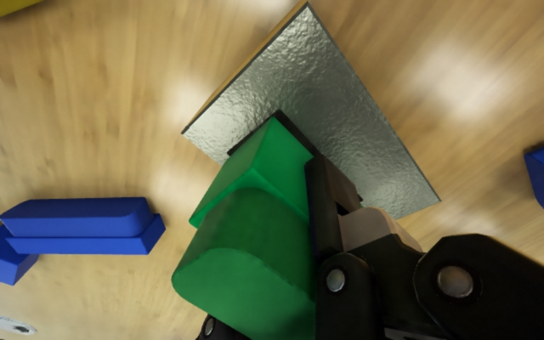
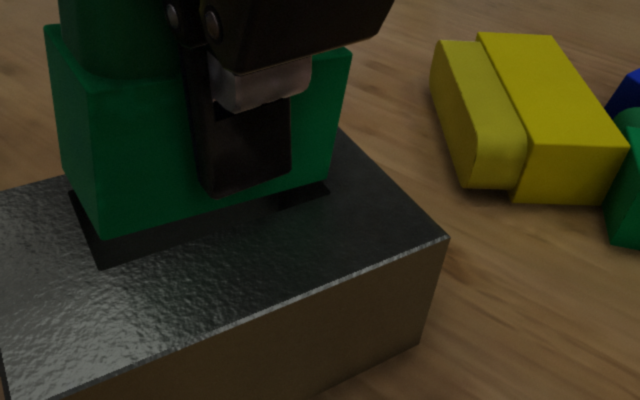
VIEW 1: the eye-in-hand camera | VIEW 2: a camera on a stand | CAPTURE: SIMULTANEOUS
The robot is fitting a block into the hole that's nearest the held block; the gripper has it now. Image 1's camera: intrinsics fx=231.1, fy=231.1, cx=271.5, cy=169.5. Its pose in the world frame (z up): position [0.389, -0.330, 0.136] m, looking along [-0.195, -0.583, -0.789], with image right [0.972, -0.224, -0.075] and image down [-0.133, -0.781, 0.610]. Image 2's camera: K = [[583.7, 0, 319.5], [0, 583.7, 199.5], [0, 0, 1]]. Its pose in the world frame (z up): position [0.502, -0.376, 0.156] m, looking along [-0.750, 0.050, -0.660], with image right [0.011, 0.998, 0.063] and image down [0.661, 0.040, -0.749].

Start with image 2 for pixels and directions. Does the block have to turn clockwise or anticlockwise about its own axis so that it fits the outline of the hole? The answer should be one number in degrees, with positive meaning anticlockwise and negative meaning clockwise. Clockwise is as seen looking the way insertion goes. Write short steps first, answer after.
Across its leading end, its midline runs from (79, 201) to (298, 149)
Matched to the hole, that would run from (77, 196) to (302, 153)
So it's rolled about 4° anticlockwise
Answer: -4
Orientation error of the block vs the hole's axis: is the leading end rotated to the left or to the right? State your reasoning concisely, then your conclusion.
Leading end at (200, 172)
10 mm back along its center line: (202, 141)
If it were straight, that would be at (198, 142)
The difference has a component of 4.2 px to the right
At about 3.94 px/mm, that's 4.2 / 3.94 = 1.1 mm
Its back end leans asin(1.1 / 10) = 6° that way, so its leading end points to the left
Answer: left
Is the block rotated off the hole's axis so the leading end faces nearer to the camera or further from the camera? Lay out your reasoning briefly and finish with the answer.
If it were straight, the block would be seen about 51° from end-on
It's seen about 54° from end-on
Its back end leans 54 - 51 = 3° further from the camera, so its leading end points nearer to the camera
Answer: nearer
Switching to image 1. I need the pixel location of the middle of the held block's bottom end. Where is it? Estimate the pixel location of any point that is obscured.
(298, 187)
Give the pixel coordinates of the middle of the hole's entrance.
(298, 177)
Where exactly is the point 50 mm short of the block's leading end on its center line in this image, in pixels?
(288, 294)
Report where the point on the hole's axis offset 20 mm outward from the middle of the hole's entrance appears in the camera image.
(299, 208)
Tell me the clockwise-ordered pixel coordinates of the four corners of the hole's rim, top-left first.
(225, 152), (279, 108), (364, 200), (311, 225)
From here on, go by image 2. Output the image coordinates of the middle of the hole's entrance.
(202, 192)
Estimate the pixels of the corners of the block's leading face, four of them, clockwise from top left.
(60, 166), (272, 123), (328, 178), (101, 242)
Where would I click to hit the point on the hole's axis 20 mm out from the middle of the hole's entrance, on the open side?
(196, 132)
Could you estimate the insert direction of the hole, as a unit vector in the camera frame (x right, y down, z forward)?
[-0.06, 0.75, 0.66]
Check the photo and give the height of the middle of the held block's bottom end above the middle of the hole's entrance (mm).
6.8 mm
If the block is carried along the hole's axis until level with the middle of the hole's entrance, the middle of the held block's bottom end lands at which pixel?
(202, 191)
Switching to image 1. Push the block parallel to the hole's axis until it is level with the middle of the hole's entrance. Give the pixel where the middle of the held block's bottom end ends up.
(298, 177)
